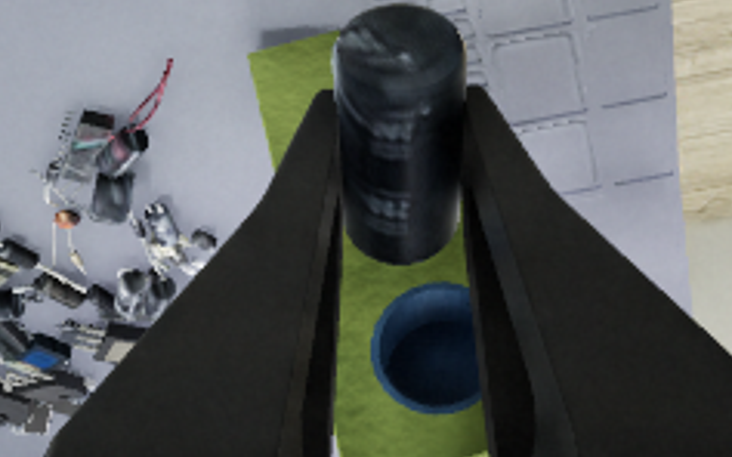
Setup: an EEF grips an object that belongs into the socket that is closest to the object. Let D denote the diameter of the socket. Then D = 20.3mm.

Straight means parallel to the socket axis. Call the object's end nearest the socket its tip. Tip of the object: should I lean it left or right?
Right.
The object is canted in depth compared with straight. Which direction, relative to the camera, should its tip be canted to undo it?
Away from the camera
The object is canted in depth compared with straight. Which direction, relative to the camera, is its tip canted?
Toward the camera
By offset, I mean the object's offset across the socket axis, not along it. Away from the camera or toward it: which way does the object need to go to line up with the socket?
toward
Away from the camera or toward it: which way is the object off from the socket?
away
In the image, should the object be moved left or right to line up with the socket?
Right
